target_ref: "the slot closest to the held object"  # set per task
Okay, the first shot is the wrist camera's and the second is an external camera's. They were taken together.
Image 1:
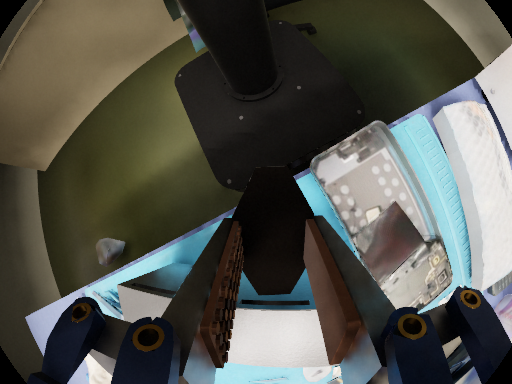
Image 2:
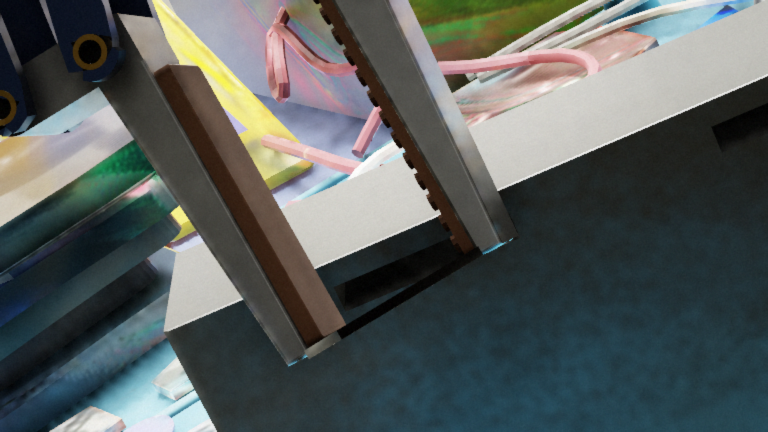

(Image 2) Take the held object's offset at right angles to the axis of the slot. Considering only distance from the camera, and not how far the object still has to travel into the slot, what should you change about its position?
Move it closer to the camera
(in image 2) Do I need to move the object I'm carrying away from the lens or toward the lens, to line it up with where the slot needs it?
I need to move it toward the lens.
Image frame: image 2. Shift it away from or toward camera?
Toward
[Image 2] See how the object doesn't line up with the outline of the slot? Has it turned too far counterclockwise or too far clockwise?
counterclockwise
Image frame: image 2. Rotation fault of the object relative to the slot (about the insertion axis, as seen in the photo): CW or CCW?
CCW
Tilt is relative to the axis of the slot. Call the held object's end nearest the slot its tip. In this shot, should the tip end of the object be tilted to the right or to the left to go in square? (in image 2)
It should be tilted to the left.
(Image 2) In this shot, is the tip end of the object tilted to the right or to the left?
It's tilted to the right.
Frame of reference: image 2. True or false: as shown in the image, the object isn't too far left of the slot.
True
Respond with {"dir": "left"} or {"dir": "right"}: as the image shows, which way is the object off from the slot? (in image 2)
{"dir": "right"}
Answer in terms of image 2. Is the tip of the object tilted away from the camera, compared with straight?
Yes
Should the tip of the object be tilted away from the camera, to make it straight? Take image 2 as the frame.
No
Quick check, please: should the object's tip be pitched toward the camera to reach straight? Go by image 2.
Yes
